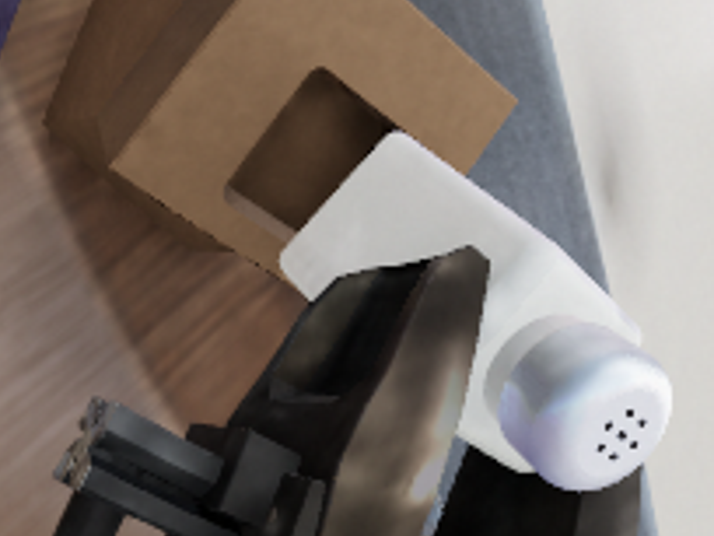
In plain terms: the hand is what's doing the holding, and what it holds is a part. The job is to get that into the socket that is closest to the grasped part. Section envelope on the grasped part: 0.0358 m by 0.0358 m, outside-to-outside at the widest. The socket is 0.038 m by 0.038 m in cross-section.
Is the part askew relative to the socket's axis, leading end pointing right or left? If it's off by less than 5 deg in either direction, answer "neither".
neither
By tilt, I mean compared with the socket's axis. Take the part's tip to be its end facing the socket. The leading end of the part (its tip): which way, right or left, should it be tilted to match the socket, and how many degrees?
Left, 3°
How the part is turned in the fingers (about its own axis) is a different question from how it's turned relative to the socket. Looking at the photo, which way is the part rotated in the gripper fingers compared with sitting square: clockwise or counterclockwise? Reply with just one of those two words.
clockwise
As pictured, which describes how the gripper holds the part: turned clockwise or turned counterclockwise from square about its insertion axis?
It's held turned clockwise from square.
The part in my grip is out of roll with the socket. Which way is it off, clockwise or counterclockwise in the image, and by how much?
Clockwise, by 6°.
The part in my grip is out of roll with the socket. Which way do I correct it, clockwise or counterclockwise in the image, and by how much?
Counterclockwise, by 6°.
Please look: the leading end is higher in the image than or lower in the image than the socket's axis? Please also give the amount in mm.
6 mm lower
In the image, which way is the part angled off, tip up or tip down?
Tip down
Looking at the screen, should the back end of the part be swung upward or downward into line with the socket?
downward
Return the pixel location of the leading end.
(391, 243)
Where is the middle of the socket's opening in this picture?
(328, 174)
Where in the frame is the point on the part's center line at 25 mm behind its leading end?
(444, 290)
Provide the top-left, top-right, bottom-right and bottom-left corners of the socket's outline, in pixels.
(317, 61), (431, 152), (340, 277), (215, 196)
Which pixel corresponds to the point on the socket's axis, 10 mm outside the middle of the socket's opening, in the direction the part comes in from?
(344, 187)
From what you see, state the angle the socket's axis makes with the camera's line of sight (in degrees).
27
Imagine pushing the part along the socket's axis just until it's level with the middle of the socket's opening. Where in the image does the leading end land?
(339, 198)
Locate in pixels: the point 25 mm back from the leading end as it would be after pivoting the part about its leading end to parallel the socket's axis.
(450, 293)
